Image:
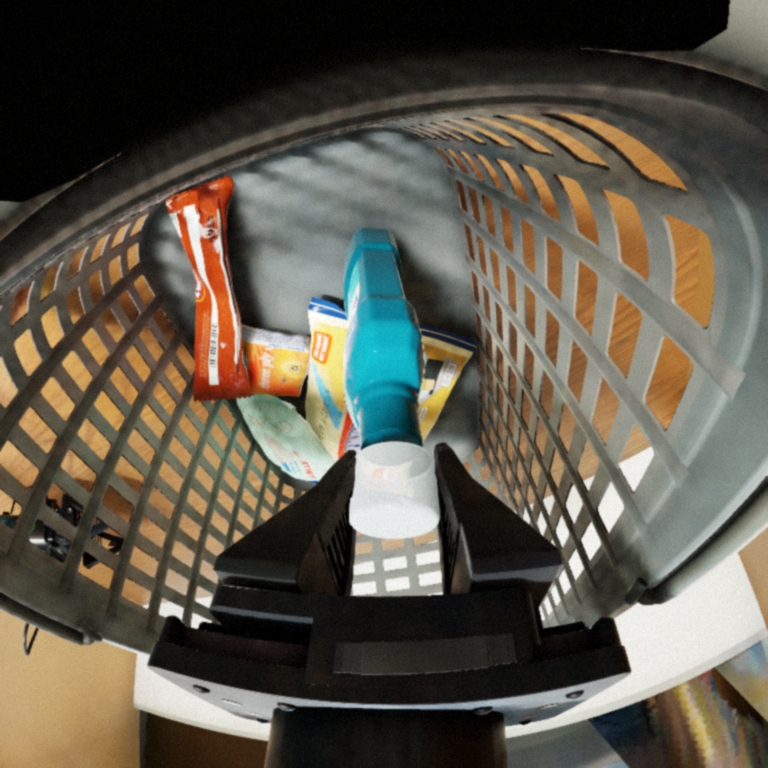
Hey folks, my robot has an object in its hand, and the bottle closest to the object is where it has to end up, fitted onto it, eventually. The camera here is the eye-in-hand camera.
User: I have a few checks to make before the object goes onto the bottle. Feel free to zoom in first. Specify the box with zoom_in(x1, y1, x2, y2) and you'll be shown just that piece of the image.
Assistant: zoom_in(330, 380, 470, 520)
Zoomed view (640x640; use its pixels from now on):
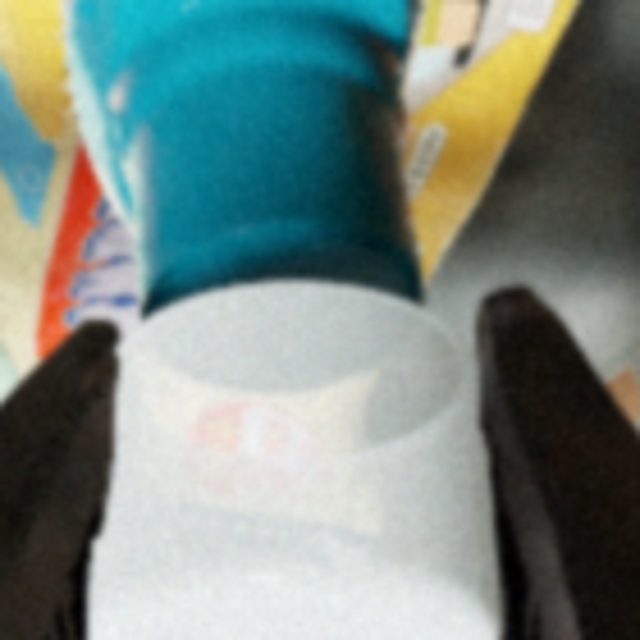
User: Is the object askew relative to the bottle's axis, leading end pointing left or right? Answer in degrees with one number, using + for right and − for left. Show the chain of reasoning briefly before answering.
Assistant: Leading end at (292, 380)
20 mm back along its center line: (293, 587)
If it were straight, that would be at (316, 577)
The difference has a component of 23.5 px left
At about 12.27 px/mm, that's 23.5 / 12.27 = 1.9 mm
Its tail end leans asin(1.9 / 20) = 5° that way, so its leading end points right
=> 5
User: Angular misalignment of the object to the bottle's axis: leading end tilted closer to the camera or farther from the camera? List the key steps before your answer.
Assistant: Leading end at (292, 380)
20 mm back along its center line: (293, 587)
If it were straight, that would be at (316, 577)
The difference has a component of 8.9 px farther from the camera
At about 5.79 px/mm, that's 8.9 / 5.79 = 1.5 mm
Its tail end leans asin(1.5 / 20) = 4° that way, so its leading end points closer to the camera
=> closer
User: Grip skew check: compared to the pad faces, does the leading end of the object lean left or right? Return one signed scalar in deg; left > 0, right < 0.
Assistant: 1
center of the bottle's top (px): (284, 321)
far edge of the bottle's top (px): (294, 402)
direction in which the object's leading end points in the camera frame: [0.01, -0.74, 0.67]
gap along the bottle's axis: 6.6 mm
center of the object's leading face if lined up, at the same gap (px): (291, 380)
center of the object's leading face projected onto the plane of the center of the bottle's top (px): (285, 321)
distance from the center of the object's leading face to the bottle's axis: 0.1 mm
